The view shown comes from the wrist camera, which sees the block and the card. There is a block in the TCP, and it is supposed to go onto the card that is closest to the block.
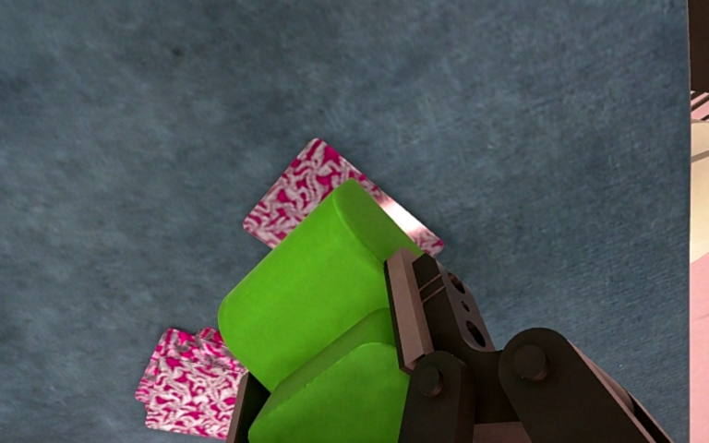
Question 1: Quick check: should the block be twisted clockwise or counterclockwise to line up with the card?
counterclockwise
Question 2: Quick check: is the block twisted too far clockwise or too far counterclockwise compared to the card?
clockwise
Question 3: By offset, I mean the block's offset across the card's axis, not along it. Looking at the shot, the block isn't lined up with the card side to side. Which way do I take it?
Right
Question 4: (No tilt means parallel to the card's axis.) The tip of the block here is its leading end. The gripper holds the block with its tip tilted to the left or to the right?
The tip is tilted to the right.
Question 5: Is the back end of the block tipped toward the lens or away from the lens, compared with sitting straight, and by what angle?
Toward the lens, 10°
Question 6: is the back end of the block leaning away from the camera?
no
